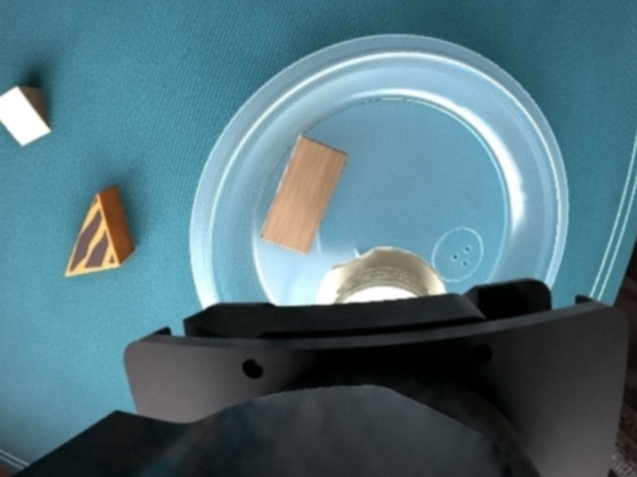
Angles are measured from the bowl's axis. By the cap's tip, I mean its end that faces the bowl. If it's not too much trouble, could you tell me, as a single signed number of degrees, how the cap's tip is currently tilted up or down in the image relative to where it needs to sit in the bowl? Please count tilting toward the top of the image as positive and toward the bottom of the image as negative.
+2.0°
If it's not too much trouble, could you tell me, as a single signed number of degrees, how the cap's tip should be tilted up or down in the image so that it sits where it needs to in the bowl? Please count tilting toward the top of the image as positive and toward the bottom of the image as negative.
-2.0°
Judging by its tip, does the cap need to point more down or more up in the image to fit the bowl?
down
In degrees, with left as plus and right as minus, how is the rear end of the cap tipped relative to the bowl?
+15.7°
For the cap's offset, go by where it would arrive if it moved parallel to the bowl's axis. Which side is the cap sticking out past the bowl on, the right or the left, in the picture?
left
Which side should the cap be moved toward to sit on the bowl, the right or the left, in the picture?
right
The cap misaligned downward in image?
Yes
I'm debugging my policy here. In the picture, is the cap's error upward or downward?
Downward
